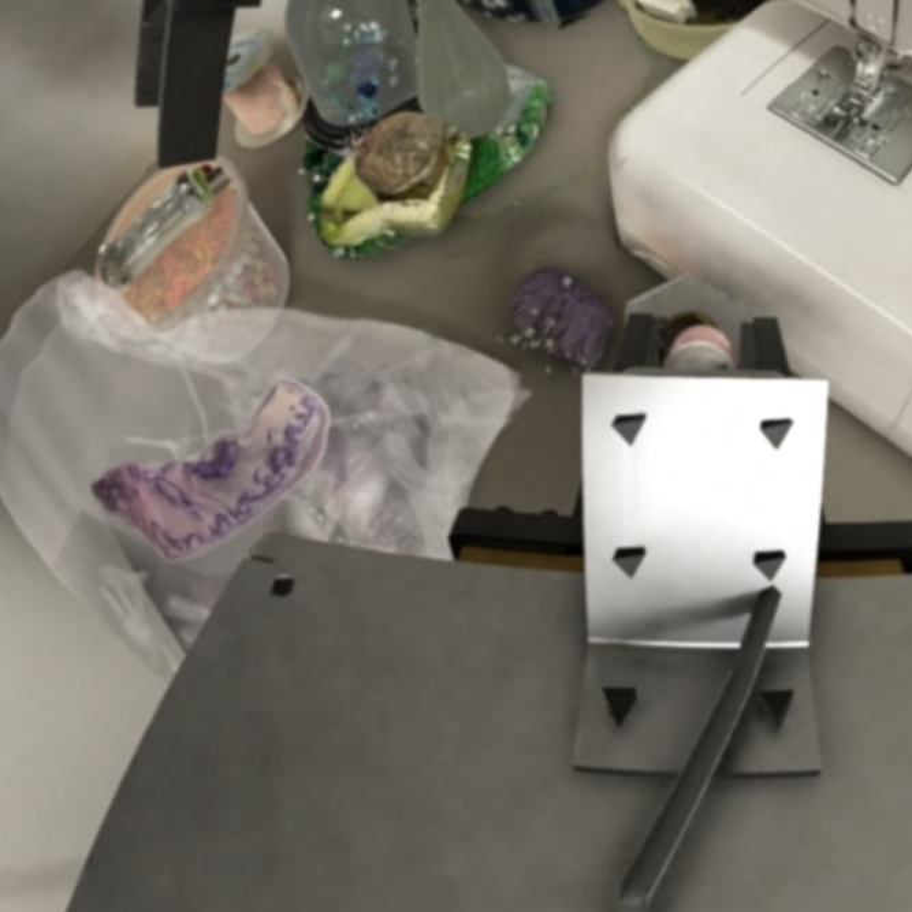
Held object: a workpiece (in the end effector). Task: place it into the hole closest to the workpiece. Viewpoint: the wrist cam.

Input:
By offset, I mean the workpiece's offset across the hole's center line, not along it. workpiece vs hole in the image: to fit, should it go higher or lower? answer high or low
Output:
high
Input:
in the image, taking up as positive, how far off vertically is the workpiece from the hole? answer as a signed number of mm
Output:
-1.5 mm
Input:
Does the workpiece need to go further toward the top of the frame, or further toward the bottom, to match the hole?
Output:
Further toward the top
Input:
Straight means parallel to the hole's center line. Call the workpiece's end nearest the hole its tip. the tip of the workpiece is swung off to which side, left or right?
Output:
right
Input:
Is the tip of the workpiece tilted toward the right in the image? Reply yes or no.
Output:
yes
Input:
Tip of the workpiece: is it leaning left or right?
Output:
Right.
